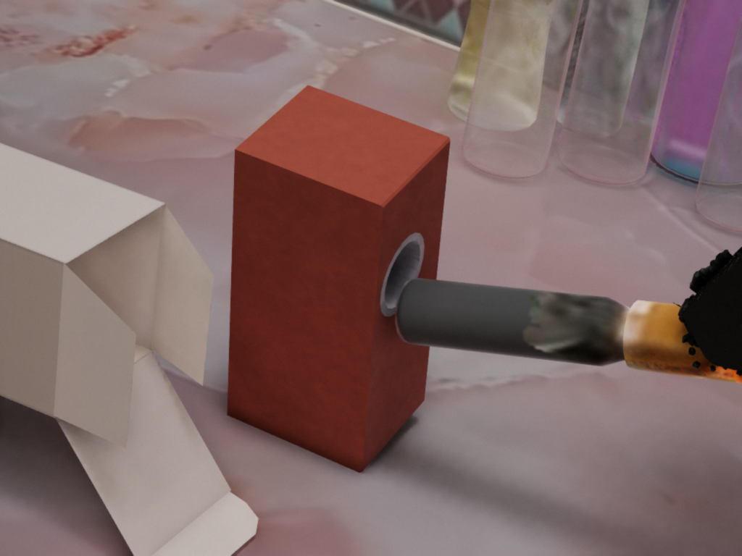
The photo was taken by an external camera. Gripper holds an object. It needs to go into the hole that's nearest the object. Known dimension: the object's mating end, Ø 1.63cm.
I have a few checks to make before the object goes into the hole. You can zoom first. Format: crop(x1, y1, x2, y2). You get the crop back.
crop(340, 170, 630, 460)
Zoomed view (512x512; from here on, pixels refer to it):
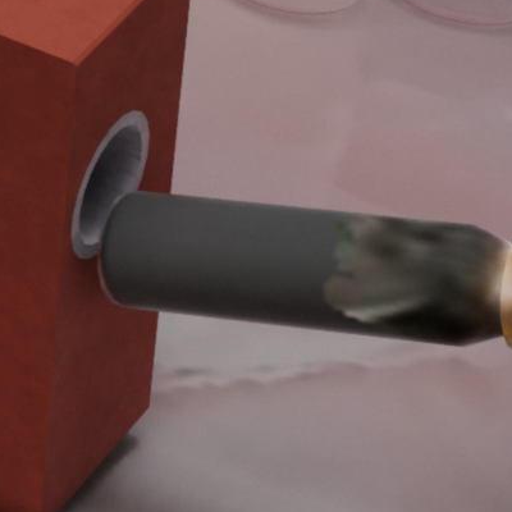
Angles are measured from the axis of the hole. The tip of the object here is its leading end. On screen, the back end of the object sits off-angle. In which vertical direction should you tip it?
Down
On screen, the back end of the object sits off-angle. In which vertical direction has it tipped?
Up
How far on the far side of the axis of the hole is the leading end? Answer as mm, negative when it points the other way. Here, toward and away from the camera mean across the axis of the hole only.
4.0
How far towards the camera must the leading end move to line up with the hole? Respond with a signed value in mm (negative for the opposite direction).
4.0
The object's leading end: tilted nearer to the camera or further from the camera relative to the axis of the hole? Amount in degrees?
further, 8 deg
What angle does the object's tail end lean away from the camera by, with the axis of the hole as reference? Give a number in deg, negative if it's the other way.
-8
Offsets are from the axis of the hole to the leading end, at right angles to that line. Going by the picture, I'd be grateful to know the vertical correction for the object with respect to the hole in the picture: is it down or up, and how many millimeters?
Up, 7.5 mm
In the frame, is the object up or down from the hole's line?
It's down from the line in the frame.
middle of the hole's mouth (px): [110, 185]
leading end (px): [123, 248]
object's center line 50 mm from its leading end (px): [458, 285]
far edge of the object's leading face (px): [148, 255]
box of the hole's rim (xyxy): [79, 125, 141, 244]
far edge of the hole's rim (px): [130, 193]
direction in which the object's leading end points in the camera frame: [-0.88, -0.09, 0.46]
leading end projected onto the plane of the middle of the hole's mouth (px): [99, 238]
